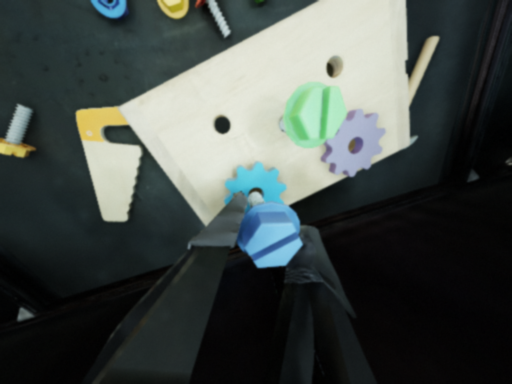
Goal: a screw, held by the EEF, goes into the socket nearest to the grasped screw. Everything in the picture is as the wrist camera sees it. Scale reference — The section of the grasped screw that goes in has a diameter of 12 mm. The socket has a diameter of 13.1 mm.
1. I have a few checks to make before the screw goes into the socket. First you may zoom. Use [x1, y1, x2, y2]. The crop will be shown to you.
[210, 160, 310, 260]
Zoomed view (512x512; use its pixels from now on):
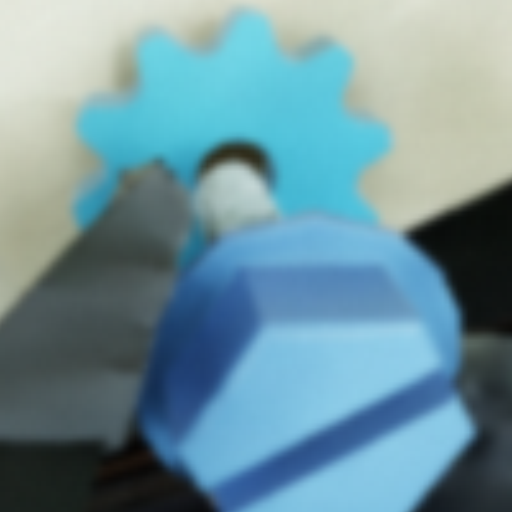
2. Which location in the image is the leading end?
(230, 193)
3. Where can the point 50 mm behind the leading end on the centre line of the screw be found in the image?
(308, 382)
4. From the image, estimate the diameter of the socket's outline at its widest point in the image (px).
81 px
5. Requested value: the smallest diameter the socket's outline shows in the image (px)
73 px
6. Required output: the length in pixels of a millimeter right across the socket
6.1
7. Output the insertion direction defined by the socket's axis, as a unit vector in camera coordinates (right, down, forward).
[-0.15, -0.36, 0.92]
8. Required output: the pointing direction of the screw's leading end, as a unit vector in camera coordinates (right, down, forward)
[-0.16, -0.34, 0.93]
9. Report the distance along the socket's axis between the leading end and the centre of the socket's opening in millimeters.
4.6 mm
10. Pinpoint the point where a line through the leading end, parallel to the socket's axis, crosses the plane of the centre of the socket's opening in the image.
(226, 182)
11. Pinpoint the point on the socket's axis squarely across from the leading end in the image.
(240, 190)
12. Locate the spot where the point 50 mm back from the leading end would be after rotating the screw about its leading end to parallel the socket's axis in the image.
(304, 392)
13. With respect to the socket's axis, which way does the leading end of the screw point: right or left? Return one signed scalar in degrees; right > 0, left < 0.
-1
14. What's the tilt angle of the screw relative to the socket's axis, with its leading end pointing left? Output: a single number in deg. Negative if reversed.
1
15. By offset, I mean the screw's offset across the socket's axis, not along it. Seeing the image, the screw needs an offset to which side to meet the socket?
The right
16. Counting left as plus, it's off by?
1.7 mm
